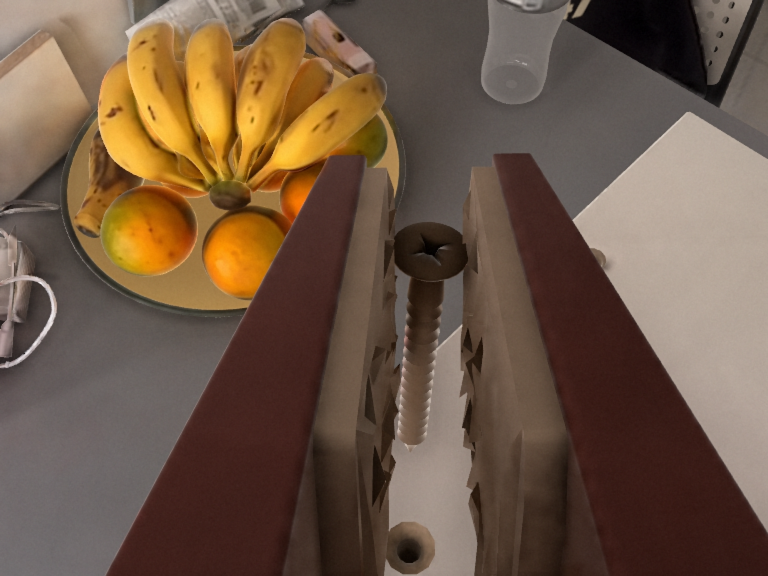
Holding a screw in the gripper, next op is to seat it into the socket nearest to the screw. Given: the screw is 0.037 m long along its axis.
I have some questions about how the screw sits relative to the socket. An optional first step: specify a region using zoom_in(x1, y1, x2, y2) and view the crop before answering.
zoom_in(220, 196, 600, 576)
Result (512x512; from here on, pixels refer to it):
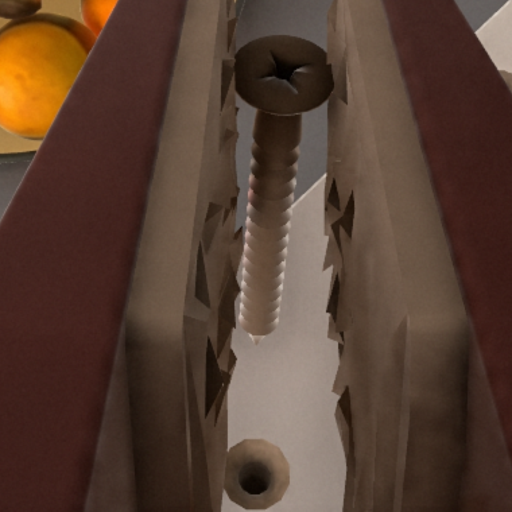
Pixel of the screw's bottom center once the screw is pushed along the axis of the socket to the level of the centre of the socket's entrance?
(250, 407)
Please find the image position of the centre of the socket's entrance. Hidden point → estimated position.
(255, 473)
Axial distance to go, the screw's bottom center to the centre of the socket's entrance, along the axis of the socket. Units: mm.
Can't tell exactly when looking along the axis: roughly 14 to 26 mm. A look from the side would settle it.
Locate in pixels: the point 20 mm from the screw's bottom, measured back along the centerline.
(268, 218)
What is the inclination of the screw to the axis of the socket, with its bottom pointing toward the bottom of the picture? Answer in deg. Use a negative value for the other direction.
12
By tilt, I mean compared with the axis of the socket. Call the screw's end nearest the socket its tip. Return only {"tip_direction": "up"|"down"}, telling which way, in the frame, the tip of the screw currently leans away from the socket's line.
{"tip_direction": "down"}
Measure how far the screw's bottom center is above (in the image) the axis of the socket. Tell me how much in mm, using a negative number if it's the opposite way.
7.2
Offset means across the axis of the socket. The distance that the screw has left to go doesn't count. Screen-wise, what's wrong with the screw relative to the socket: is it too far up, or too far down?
It's too far up on the screen.
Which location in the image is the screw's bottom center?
(256, 345)
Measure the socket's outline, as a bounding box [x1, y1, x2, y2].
[226, 444, 284, 504]
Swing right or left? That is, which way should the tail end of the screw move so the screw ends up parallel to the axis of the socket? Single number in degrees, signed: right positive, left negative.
-2
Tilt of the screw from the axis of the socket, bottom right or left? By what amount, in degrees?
2° left
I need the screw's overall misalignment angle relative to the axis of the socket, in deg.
12
